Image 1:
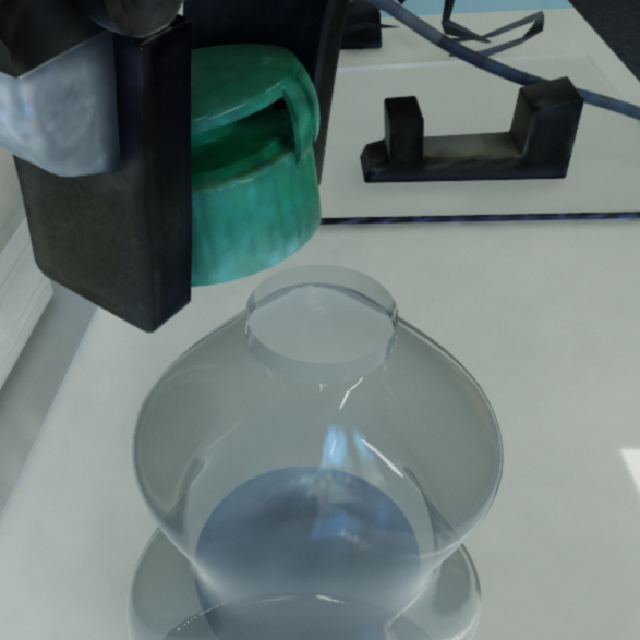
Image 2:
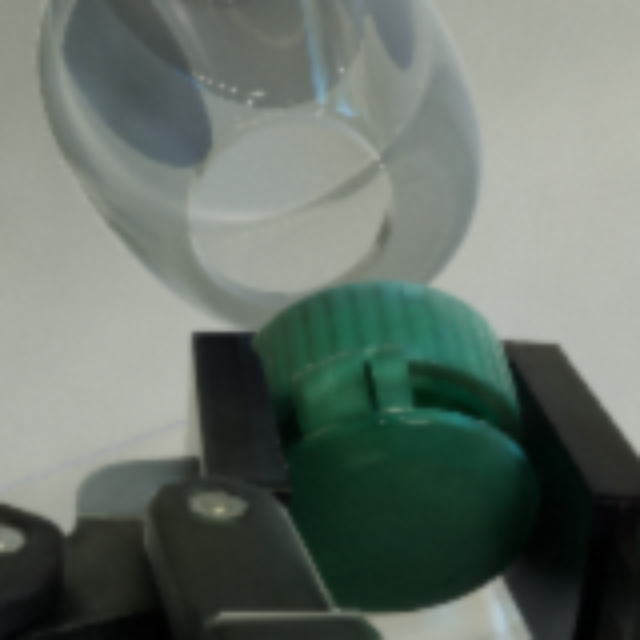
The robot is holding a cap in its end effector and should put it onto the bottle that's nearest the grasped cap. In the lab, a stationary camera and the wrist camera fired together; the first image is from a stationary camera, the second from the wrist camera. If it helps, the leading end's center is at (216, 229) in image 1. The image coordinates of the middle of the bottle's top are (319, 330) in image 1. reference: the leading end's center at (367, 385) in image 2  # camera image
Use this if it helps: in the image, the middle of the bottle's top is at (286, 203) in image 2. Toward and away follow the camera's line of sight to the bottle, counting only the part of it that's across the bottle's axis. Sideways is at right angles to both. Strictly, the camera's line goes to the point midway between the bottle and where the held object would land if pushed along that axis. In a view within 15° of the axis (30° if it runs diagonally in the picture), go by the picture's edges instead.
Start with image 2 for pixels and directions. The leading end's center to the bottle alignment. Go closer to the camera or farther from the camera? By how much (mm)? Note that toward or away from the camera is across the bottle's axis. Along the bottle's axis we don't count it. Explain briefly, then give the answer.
Image 2: leading end at (367, 385), bottle at (286, 203)
Image 1: leading end at (216, 229), bottle at (319, 330)
Let g be the gap along the axis, d the offset away from image 2's camera, and s the offset to the right in image 2
s ≈ 2.6 mm
In image 2 it looks 21.7 mm out along the axis: 0.42 g + 0.91 d - 0.02 s = 21.7
In image 1 it looks 13.4 mm out along the axis: 0.74 g + 0.08 d - 0.67 s = 13.4
Solving: g = 18.8 mm, d = 15.2 mm
Answer: 15.2 mm closer
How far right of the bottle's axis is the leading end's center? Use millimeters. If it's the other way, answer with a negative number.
2.6
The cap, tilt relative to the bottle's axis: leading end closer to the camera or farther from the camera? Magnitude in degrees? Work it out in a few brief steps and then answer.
If it were straight, the cap would be seen about 32° from end-on
It's seen about 42° from end-on
Its back end leans 42 - 32 = 10° farther from the camera, so its leading end points closer to the camera
Answer: 10° closer
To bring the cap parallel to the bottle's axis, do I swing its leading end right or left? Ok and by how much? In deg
4° left
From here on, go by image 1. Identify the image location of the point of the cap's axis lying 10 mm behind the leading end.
(201, 163)
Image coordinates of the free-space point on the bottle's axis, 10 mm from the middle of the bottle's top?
(323, 280)
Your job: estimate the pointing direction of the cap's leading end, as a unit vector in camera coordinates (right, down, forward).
[0.21, 0.77, 0.61]
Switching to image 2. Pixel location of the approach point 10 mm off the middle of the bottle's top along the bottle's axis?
(297, 240)
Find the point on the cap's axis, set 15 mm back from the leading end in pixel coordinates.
(387, 483)
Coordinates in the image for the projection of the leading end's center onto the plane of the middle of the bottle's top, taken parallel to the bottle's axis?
(342, 306)
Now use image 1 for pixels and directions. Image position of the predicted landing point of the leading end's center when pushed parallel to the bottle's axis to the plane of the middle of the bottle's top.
(222, 328)
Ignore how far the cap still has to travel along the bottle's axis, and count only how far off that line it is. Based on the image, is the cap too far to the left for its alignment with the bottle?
Yes
